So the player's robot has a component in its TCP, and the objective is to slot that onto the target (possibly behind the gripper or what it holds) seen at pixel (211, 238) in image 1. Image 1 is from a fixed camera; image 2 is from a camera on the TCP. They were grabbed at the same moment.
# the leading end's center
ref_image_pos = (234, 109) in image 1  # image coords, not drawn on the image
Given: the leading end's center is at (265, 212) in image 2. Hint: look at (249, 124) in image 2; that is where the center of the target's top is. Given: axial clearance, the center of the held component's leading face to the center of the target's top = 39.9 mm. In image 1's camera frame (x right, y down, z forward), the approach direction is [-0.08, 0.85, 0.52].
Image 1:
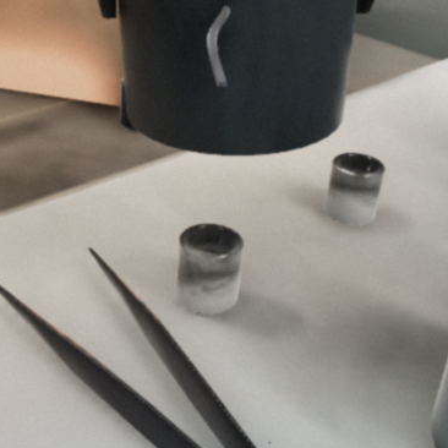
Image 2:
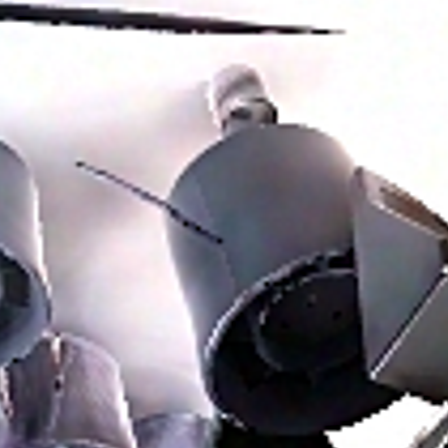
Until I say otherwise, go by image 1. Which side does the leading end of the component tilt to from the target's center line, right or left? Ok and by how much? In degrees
4° right
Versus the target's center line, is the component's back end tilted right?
No
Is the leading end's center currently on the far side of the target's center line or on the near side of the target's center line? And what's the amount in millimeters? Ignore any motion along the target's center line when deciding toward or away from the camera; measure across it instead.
5 mm to the near side
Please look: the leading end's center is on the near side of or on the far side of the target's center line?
Near side
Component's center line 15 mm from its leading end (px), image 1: (236, 48)
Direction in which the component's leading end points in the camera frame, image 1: [-0.01, 0.85, 0.53]
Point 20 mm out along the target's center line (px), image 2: (266, 166)
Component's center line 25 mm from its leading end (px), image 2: (297, 275)
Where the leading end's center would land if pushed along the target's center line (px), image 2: (231, 122)
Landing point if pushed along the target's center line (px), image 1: (220, 249)
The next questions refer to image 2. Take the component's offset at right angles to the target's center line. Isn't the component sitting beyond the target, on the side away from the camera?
No
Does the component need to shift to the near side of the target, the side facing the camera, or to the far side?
far
